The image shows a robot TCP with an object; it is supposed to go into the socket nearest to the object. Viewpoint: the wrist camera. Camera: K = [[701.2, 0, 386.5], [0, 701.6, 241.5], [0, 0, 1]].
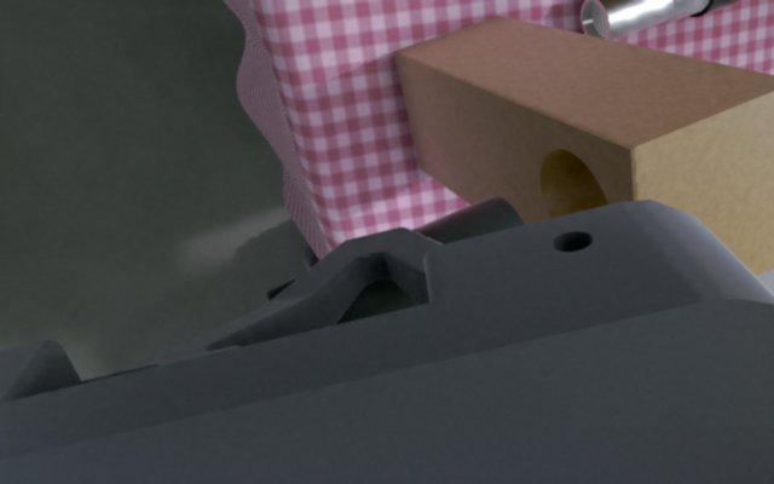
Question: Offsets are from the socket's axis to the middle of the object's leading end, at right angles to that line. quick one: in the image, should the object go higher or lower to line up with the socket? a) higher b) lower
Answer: a

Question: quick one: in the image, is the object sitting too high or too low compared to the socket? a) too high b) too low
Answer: b

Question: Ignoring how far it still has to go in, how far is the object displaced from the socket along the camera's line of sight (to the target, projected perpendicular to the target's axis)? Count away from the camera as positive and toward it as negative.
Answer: +3.1 mm
